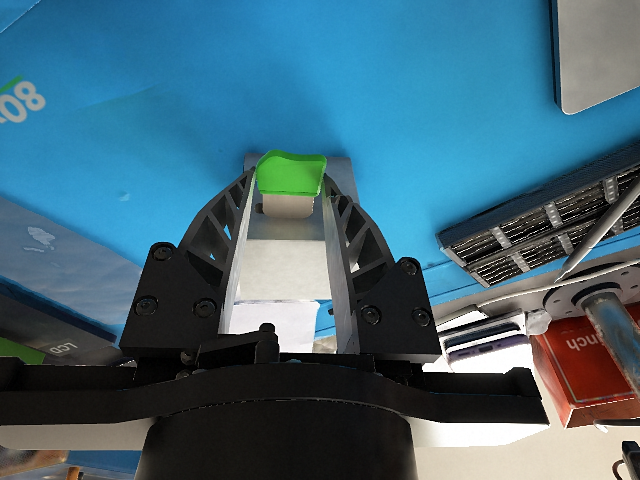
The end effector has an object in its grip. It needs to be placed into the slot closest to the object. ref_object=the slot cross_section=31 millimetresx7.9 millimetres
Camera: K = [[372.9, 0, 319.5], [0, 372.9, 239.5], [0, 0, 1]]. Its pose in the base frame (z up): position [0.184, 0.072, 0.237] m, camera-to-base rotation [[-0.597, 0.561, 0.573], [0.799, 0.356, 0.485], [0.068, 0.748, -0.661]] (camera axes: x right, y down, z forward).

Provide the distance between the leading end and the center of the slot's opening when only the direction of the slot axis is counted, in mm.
0.5
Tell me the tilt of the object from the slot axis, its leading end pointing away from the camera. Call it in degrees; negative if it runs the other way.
13
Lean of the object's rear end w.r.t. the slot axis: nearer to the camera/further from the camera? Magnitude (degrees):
13° nearer
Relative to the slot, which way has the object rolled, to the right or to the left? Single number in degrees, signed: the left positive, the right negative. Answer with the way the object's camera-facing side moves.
1
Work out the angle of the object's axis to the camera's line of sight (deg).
33
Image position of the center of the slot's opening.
[283, 208]
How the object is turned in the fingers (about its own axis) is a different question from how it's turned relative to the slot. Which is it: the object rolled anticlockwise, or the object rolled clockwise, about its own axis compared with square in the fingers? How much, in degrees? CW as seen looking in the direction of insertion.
0°
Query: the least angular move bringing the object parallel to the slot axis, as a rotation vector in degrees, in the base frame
[6, -11, 0]
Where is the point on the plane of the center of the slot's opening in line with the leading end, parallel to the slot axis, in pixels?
[287, 218]
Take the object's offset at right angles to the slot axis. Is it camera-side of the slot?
Yes.
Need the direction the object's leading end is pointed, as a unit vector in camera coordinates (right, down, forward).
[-0.11, 0.49, 0.87]
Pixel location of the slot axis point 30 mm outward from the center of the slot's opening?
[286, 162]
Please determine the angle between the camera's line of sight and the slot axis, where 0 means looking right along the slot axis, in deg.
46
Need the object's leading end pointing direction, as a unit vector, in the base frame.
[0.84, 0.50, -0.22]
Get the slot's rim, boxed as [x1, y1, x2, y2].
[254, 202, 313, 214]
